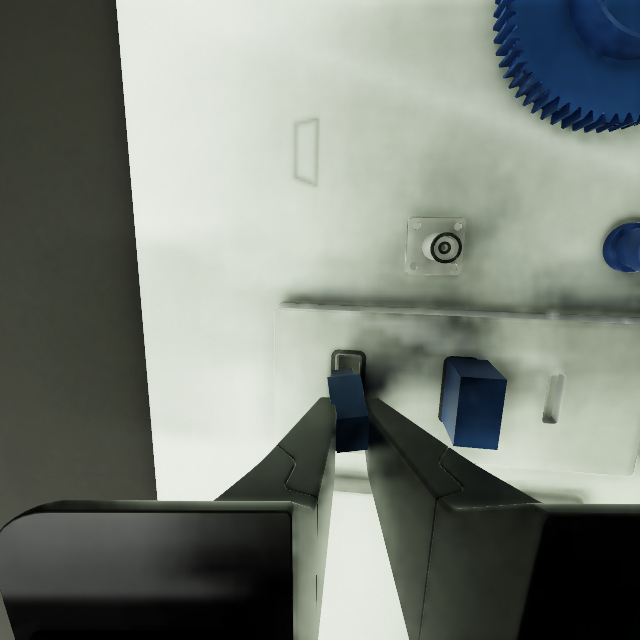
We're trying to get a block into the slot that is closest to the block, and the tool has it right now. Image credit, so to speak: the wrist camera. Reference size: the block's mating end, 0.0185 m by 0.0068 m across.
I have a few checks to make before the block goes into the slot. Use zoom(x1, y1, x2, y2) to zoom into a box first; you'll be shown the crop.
zoom(270, 320, 400, 450)
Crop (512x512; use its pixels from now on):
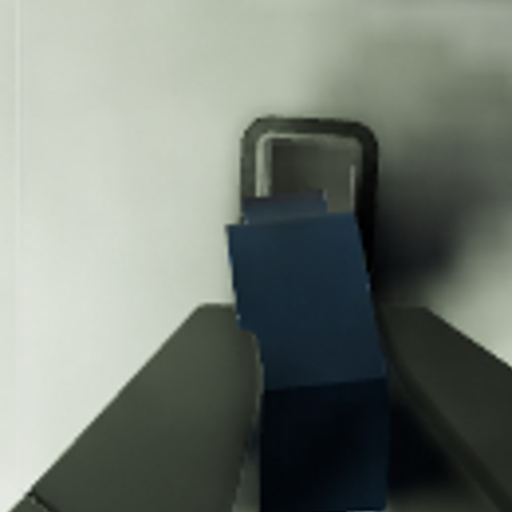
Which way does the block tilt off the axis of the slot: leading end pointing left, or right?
Left
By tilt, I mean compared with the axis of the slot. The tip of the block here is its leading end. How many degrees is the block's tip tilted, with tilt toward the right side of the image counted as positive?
-7°
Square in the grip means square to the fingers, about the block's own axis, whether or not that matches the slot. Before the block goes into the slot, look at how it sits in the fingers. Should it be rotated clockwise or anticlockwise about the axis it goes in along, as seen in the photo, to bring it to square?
It should be rotated clockwise.
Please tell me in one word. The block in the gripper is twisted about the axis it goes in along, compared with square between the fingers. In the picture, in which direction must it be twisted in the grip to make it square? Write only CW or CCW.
CW
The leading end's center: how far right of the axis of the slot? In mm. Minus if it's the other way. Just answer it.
-0.5
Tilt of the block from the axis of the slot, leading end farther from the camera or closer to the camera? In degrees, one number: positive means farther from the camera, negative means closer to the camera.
+2
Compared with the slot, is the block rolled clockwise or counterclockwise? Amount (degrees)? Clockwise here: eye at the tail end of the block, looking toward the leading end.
Counterclockwise, 8°
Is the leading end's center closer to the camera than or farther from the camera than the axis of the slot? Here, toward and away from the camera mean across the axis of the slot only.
Farther
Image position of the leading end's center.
[294, 297]
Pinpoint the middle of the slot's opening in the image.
[305, 251]
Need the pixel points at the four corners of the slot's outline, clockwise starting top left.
[263, 137], [356, 142], [345, 362], [255, 356]
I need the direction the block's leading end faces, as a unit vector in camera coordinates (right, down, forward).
[-0.01, -0.20, 0.98]
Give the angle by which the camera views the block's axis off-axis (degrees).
23°
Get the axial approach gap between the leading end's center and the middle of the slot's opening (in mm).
1.0 mm
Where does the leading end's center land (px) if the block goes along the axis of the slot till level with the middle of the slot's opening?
[294, 292]
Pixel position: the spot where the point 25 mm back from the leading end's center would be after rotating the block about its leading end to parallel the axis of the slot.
[277, 452]
